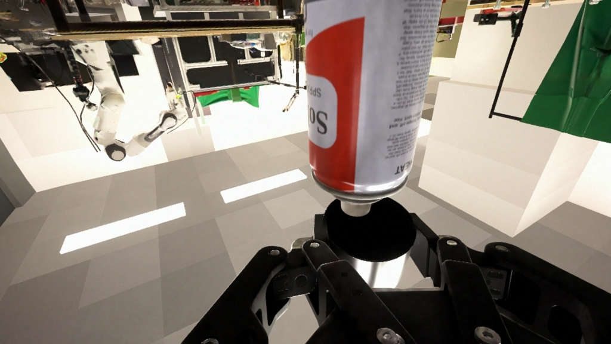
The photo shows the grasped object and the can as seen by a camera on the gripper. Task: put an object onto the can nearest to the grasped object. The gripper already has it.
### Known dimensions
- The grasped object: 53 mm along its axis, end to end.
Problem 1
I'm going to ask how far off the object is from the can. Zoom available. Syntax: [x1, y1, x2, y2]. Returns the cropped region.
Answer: [300, 180, 440, 320]
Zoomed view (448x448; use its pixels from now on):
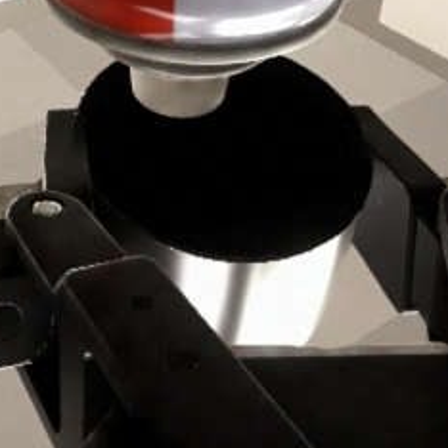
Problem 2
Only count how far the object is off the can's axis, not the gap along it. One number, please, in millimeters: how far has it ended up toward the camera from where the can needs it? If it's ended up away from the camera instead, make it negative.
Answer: +3 mm
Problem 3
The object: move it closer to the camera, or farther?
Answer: Farther
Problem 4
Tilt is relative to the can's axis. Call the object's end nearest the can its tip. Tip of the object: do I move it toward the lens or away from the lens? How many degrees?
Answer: Away from the lens, 8°
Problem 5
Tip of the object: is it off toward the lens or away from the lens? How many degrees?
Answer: Toward the lens, 8°
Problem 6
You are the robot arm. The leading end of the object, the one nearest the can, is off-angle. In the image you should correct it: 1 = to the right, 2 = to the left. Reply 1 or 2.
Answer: 2
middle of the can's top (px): (178, 91)
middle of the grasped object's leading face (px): (218, 133)
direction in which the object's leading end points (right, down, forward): [-0.04, -0.80, -0.60]
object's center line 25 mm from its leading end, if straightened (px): (208, 232)
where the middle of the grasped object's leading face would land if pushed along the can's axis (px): (221, 106)
